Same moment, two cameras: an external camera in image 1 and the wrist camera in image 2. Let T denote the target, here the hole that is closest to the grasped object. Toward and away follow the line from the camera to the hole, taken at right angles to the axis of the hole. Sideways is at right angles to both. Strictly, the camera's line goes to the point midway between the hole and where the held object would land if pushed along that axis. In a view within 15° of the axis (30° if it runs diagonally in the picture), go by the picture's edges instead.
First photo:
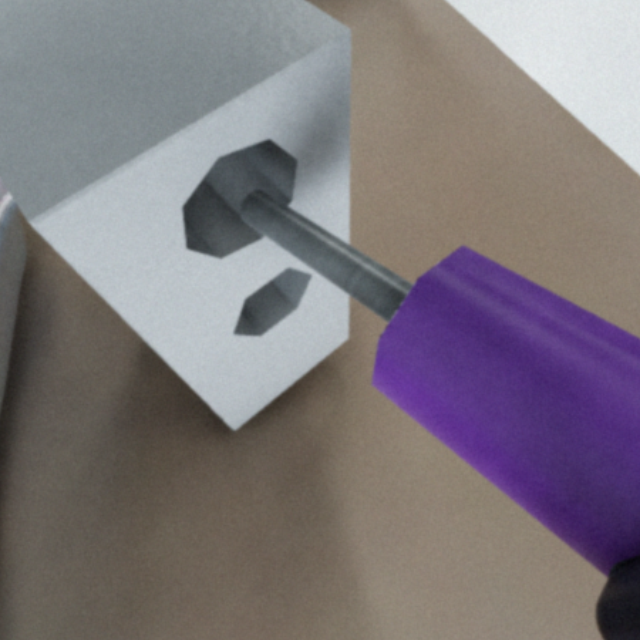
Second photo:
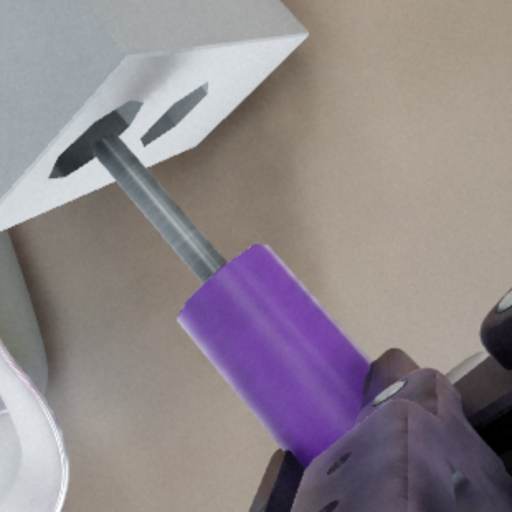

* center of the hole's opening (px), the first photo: [243, 203]
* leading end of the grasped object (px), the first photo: [251, 204]
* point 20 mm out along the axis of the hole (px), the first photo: [319, 280]
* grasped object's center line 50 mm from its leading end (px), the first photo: [528, 388]
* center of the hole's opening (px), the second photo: [96, 140]
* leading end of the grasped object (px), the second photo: [103, 141]
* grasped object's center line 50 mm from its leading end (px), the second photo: [273, 341]
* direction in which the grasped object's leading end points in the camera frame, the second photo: [-0.63, -0.72, 0.29]
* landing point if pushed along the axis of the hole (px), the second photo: [99, 137]
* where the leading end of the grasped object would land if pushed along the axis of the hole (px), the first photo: [247, 200]
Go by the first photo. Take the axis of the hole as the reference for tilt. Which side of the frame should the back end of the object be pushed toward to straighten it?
Left
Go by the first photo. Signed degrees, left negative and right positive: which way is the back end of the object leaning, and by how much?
+8°
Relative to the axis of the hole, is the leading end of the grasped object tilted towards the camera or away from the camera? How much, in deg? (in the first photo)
away, 8°
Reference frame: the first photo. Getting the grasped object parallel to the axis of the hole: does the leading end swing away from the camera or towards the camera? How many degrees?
towards, 8°
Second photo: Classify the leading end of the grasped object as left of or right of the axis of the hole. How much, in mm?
right, 1 mm
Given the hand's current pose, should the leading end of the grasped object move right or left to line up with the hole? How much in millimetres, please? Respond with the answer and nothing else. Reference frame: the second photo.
left, 1 mm
